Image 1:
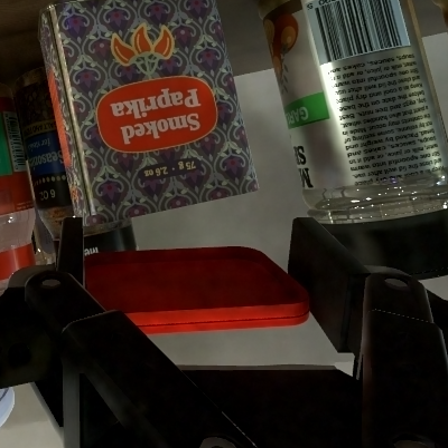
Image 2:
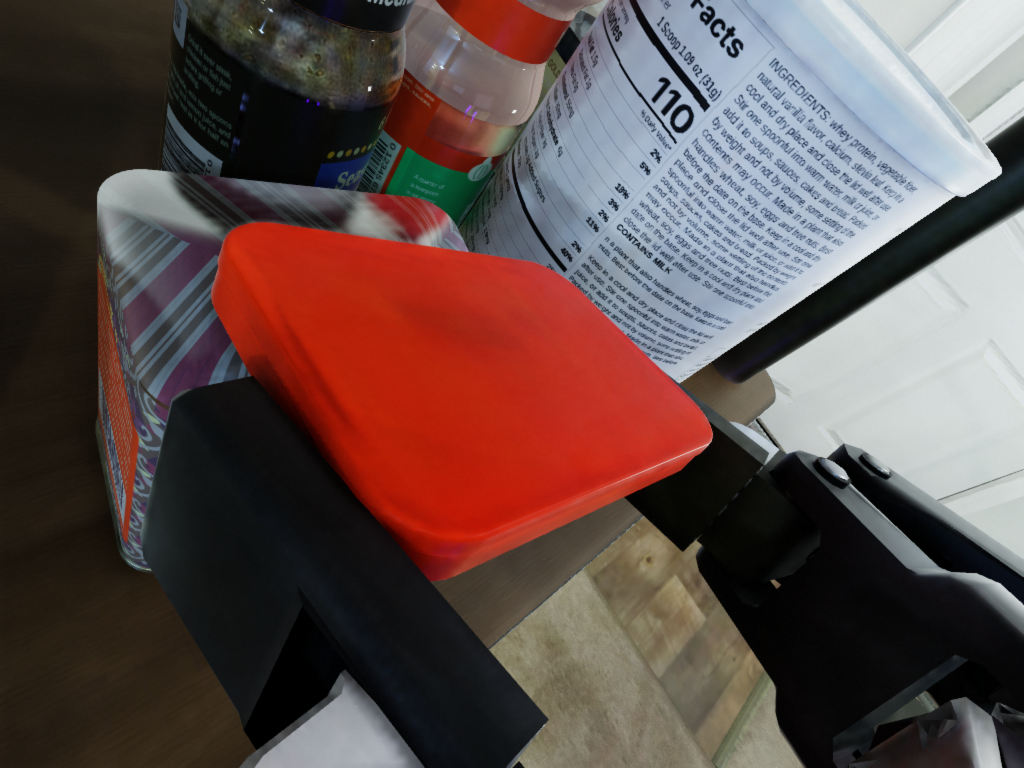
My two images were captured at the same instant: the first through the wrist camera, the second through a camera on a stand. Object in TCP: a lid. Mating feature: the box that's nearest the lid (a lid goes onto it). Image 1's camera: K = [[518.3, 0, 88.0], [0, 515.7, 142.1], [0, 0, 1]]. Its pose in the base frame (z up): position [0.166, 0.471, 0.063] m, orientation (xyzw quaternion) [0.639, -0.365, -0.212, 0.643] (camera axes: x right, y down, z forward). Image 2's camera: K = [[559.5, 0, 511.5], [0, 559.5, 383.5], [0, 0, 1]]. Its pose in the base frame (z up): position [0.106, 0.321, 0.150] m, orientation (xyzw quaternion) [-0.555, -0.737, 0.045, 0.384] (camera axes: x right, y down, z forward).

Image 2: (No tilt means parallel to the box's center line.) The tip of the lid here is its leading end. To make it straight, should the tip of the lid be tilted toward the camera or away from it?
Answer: The tip should be tilted 17° away from the camera.
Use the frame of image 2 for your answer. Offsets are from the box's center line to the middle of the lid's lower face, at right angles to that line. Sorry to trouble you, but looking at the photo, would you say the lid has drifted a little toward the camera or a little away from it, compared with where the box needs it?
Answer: toward
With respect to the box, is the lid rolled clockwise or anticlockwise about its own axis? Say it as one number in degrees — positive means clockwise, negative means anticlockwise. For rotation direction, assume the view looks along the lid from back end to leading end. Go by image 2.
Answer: -2
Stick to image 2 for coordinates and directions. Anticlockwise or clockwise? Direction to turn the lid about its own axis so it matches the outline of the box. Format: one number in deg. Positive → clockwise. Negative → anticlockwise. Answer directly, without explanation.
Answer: 2
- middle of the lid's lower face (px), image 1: (185,274)
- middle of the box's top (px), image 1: (162,206)
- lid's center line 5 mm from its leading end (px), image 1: (185,289)
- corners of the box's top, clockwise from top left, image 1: (75,220), (221,190), (267,189), (84,227)
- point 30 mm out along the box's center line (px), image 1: (179,286)
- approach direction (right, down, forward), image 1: [-0.20, -0.98, 0.08]
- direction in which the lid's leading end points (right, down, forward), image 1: [-0.01, -0.99, -0.16]
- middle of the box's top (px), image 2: (337,282)
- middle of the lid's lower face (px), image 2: (491,382)
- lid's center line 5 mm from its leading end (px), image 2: (510,355)
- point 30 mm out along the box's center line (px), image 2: (404,143)
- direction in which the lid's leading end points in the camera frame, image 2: [-0.50, 0.72, 0.49]
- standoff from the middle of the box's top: 20 mm
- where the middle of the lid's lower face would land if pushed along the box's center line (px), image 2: (431,443)
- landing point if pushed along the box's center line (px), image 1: (172,211)
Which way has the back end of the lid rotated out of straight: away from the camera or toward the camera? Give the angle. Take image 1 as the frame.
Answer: Away from the camera, 13°
